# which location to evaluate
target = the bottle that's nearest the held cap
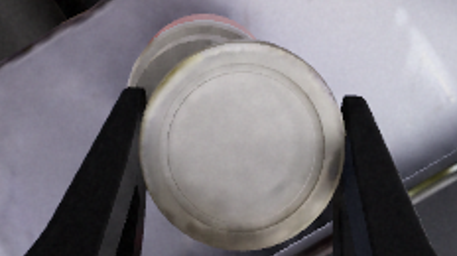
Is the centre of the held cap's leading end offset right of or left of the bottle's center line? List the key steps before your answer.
Leading end at [241, 136], bottle at [202, 112]
Gap along the axis ≈ 3.9 mm
Pushed straight on, it lands at [241, 131]
Its miss has a component of 39.0 px right
Scale that way ≈ 5.94 px/mm
Offset = 39.0 / 5.94 = 6.6 mm
Final answer: Right
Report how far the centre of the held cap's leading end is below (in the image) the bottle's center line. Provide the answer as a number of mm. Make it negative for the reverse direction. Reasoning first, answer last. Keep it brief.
Leading end at [241, 136], bottle at [202, 112]
Gap along the axis ≈ 3.9 mm
Pushed straight on, it lands at [241, 131]
Its miss has a component of 18.6 px down in the image
Scale that way ≈ 5.78 px/mm
Offset = 18.6 / 5.78 = 3.2 mm
Final answer: 3.2
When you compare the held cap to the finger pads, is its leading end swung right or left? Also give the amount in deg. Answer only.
0 degrees
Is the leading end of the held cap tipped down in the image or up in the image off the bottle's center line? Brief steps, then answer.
Leading end at [241, 136]
10 mm back along its center line: [240, 148]
If it were straight, that would be at [244, 153]
The difference has a component of 5.1 px up in the image
At about 6.37 px/mm, that's 5.1 / 6.37 = 0.8 mm
Its tail end leans asin(0.8 / 10) = 5° that way, so its leading end points down in the image
Final answer: Down
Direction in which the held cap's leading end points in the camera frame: [0.06, -0.10, 0.99]
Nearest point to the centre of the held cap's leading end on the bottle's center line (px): [201, 117]
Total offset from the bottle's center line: 7.3 mm
